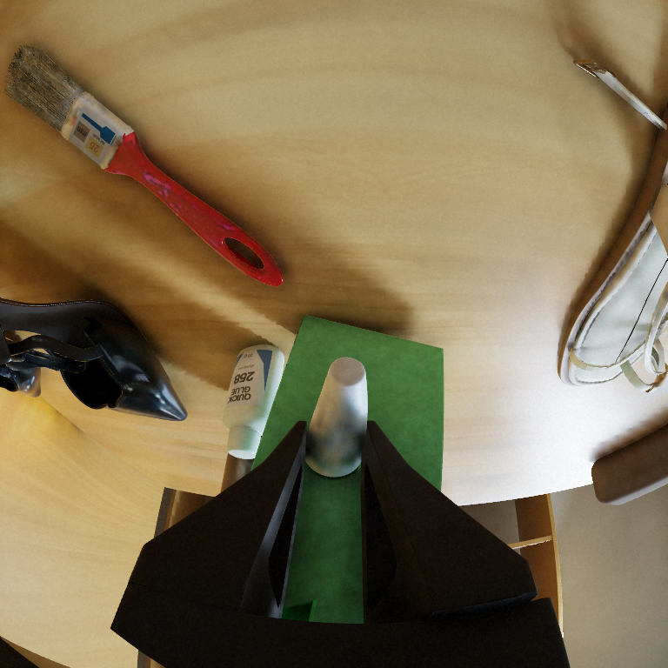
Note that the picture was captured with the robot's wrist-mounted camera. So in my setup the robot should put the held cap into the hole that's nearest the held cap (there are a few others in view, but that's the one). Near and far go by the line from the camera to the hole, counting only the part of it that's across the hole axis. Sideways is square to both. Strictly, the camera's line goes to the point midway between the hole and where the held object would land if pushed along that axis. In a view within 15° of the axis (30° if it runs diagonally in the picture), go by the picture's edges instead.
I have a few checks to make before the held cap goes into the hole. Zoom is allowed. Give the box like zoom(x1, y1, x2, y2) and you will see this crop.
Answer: zoom(210, 360, 420, 570)
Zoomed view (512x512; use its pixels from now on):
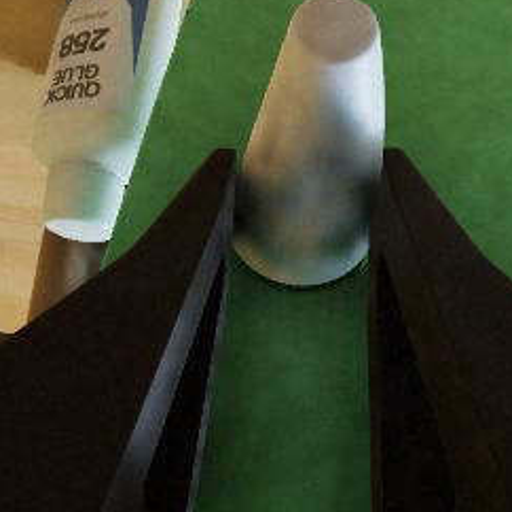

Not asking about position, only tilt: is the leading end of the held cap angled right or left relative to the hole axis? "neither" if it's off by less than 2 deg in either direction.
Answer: Right

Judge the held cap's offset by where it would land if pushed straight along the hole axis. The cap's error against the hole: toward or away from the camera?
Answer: Toward
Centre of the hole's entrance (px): (298, 216)
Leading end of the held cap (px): (300, 221)
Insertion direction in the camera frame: [-0.14, 0.64, 0.76]
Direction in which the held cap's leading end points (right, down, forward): [-0.07, 0.65, 0.76]
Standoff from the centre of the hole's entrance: 0.97 cm
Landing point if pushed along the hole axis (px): (292, 240)
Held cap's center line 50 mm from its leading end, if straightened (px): (364, 63)
